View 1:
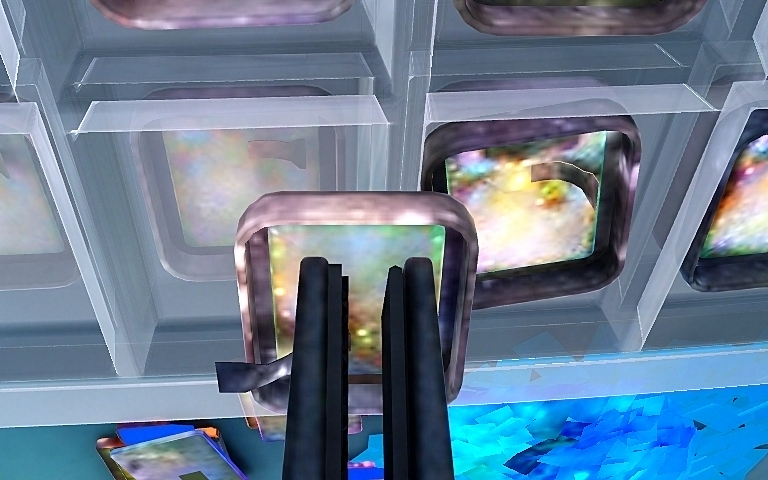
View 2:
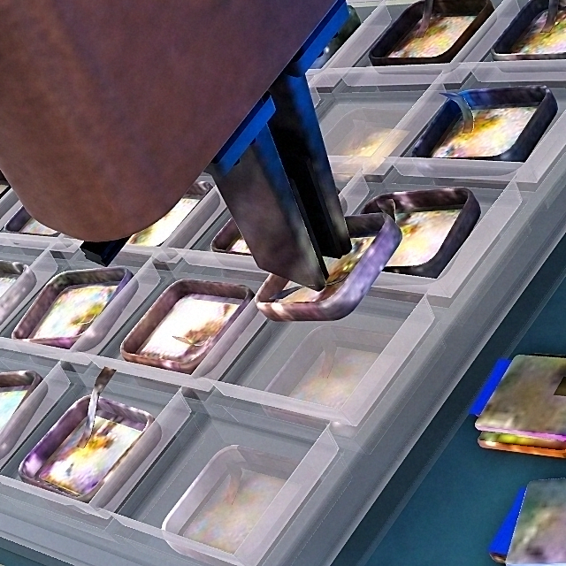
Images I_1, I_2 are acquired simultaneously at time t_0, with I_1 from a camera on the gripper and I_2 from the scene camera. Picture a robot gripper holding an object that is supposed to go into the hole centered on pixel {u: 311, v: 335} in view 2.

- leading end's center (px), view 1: [356, 292]
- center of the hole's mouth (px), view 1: [248, 269]
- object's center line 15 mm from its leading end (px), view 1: [357, 351]
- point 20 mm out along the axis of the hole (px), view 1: [245, 358]
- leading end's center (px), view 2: [336, 278]
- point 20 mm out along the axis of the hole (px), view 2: [281, 291]
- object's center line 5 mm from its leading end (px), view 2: [327, 267]
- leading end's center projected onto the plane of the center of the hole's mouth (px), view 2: [345, 292]
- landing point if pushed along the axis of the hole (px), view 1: [354, 266]
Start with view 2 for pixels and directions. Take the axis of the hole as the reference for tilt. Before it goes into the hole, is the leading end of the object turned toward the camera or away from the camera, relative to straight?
toward
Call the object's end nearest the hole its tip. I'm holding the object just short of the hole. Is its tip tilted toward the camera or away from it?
Toward the camera.
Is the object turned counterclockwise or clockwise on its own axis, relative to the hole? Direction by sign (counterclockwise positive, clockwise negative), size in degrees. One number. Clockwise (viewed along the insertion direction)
0
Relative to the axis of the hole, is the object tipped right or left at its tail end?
left
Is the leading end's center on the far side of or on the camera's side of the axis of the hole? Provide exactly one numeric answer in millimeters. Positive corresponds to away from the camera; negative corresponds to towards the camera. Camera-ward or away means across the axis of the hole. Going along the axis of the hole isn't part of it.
9.7
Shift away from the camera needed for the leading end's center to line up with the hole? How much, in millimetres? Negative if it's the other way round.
-9.7
